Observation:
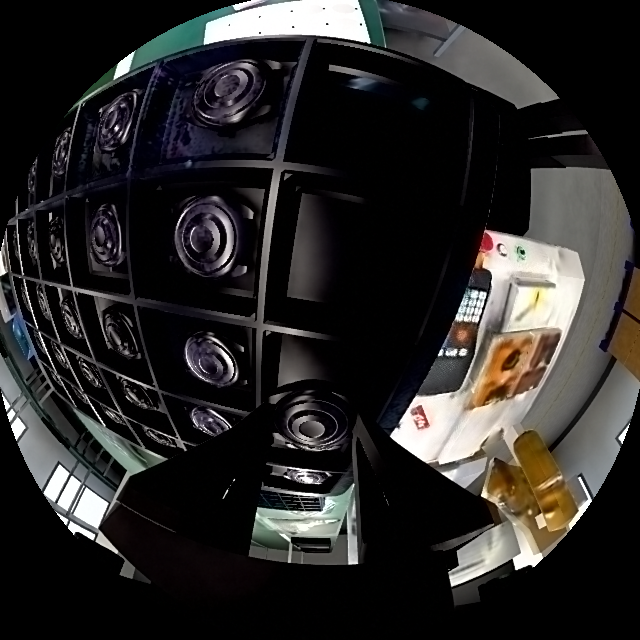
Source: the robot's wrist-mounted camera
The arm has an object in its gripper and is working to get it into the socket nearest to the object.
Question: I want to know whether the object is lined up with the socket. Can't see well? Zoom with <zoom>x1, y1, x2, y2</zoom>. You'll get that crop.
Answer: <zoom>110, 190, 460, 540</zoom>
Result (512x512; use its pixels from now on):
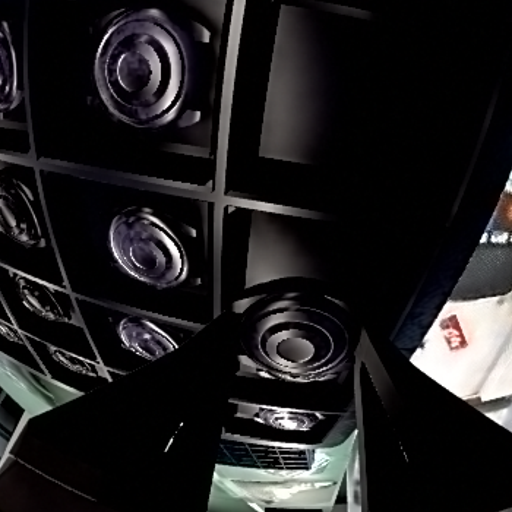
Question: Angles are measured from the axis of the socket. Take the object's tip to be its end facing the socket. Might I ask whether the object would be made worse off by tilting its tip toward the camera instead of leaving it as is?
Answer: No
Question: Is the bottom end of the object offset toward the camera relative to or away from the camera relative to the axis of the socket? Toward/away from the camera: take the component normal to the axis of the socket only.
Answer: away
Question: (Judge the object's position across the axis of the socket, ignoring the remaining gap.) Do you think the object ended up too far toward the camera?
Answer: No
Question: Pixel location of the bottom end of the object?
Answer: (297, 321)
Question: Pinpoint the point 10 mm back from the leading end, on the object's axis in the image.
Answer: (296, 344)
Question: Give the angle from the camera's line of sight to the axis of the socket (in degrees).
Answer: 46°
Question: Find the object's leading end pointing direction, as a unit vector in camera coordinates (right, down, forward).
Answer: [0.03, -0.36, 0.93]
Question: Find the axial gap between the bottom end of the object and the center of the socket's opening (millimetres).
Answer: 9.4 mm
